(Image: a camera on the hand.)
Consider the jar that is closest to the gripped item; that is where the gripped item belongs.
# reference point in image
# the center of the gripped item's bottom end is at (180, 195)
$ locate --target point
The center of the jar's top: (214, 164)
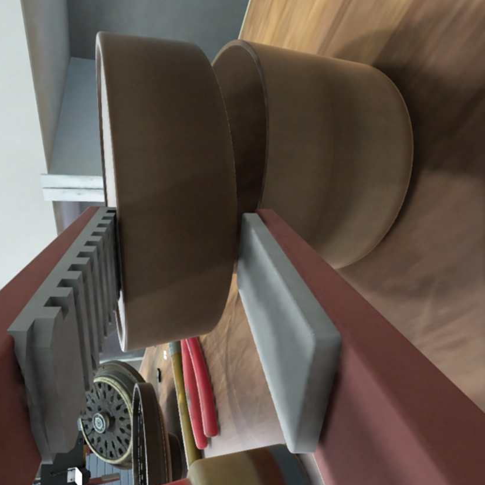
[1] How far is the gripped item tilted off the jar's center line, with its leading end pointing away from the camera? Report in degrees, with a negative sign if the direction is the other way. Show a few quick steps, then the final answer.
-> If it were straight, the gripped item would be seen about 77° from end-on
It's seen about 75° from end-on
Its tail end leans 77 - 75 = 2° toward the camera, so its leading end points away from the camera
So: +2
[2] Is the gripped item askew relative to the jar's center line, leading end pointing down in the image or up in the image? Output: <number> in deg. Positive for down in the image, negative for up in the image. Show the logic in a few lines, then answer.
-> Leading end at (180, 195)
20 mm back along its center line: (124, 198)
If it were straight, that would be at (124, 193)
The difference has a component of 5.3 px down in the image
At about 2.88 px/mm, that's 5.3 / 2.88 = 1.8 mm
Its tail end leans asin(1.8 / 20) = 5° that way, so its leading end points up in the image
So: -5
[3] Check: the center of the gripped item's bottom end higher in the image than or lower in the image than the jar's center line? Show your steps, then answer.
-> Leading end at (180, 195), jar at (214, 164)
Gap along the axis ≈ 20.3 mm
Pushed straight on, it lands at (232, 197)
Its miss has a component of 32.3 px down in the image
Scale that way ≈ 2.46 px/mm
Offset = 32.3 / 2.46 = 13.1 mm
So: Lower
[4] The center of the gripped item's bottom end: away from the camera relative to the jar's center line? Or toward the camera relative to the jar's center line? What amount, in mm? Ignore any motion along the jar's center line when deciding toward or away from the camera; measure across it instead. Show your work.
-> Leading end at (180, 195), jar at (214, 164)
Gap along the axis ≈ 20.3 mm
Pushed straight on, it lands at (232, 197)
Its miss has a component of 19.9 px toward the camera
Scale that way ≈ 0.86 px/mm
Offset = 19.9 / 0.86 = 23.1 mm
So: Toward, 23.1 mm
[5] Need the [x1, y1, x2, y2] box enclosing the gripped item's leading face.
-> [154, 41, 237, 335]
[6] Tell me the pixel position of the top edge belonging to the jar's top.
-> (221, 46)
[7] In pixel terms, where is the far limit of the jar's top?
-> (187, 166)
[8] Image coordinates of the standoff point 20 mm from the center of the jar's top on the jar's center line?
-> (170, 161)
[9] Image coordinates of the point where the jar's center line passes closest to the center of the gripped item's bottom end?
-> (169, 161)
